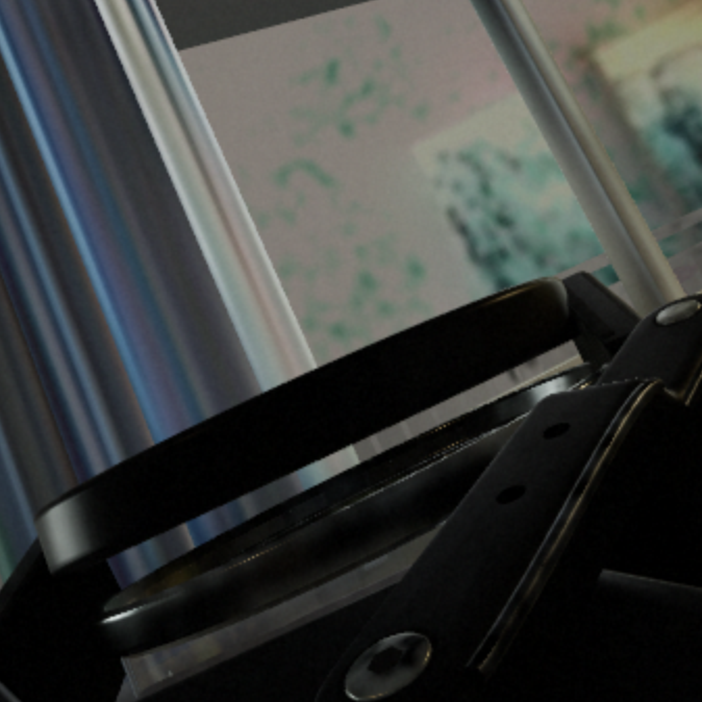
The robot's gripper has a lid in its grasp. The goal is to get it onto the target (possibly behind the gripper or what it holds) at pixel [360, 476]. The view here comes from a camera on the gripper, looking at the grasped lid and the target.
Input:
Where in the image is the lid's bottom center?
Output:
(330, 452)
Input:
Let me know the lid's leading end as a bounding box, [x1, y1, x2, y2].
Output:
[53, 332, 587, 582]
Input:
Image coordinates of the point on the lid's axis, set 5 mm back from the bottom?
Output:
(317, 419)
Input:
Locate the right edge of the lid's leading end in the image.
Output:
(579, 335)
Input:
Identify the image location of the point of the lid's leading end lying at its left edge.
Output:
(63, 577)
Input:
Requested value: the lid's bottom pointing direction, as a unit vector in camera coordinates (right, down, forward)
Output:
[0.41, 0.87, -0.27]
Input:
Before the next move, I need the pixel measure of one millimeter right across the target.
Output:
7.6
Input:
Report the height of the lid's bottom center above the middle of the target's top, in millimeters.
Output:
4
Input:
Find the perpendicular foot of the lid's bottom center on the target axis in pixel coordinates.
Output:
(346, 446)
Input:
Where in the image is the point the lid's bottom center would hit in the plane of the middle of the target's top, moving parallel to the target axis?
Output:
(343, 479)
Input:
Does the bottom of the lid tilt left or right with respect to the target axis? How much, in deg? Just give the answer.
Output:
1 degree left
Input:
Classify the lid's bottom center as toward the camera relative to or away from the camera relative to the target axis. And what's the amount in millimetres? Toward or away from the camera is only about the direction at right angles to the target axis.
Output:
Can't tell exactly from this view: somewhere between 1 mm toward and 20 mm away. I'd look again from closer, or from another side.
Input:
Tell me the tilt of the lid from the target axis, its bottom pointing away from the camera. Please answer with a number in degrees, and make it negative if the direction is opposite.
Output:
-1
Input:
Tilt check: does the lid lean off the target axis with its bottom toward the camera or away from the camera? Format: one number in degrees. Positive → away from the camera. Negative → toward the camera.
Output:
-1
